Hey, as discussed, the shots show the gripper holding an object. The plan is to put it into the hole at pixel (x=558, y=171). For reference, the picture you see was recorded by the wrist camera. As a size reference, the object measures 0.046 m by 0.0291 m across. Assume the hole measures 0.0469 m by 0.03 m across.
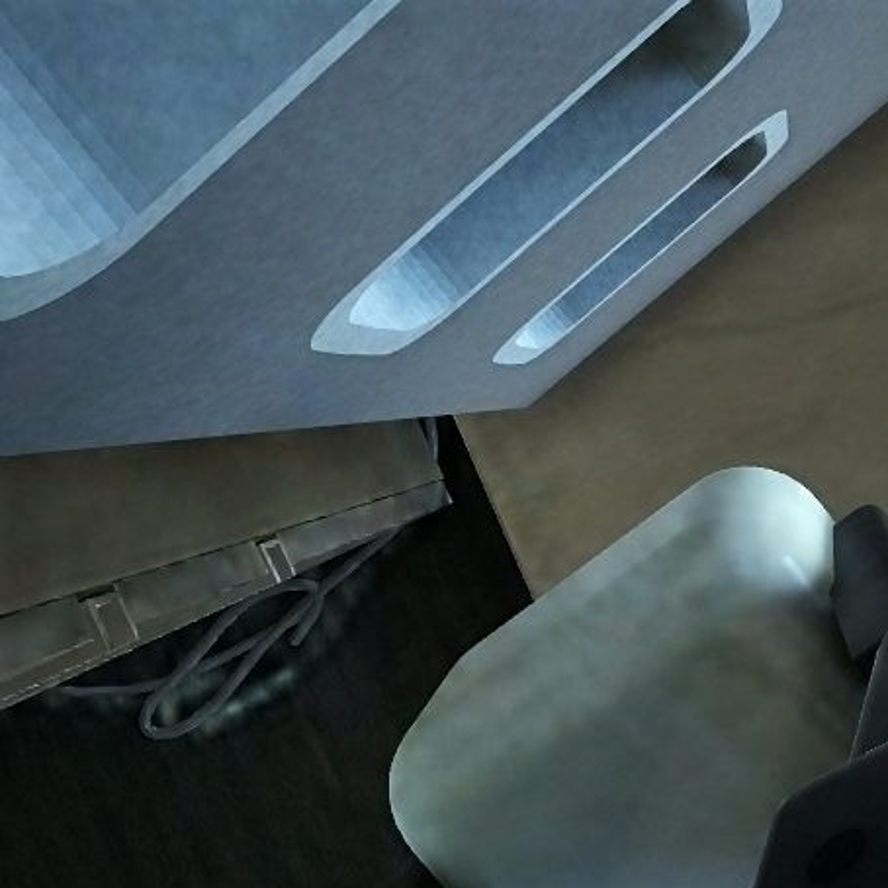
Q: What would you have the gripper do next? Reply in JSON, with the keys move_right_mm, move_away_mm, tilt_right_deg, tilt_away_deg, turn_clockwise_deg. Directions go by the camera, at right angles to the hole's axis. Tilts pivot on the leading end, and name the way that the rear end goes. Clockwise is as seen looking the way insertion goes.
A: {"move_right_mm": 25.3, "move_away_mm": 4.5, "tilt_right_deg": 1, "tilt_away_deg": -8, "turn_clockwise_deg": 8}
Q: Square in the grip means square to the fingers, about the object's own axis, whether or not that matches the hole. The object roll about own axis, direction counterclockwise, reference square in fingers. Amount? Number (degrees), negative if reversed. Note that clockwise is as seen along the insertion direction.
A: 7
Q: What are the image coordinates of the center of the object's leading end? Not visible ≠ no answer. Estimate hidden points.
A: (562, 598)
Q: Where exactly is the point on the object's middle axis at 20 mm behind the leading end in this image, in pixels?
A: (695, 761)
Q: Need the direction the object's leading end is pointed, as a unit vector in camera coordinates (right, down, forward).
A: [-0.62, -0.78, -0.10]
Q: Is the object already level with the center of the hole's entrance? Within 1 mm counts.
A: No
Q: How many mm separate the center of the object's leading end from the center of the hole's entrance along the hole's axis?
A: 31.9 mm
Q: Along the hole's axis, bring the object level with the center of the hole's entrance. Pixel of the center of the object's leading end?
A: (345, 331)
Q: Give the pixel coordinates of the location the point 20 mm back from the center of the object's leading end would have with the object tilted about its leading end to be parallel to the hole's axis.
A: (700, 766)
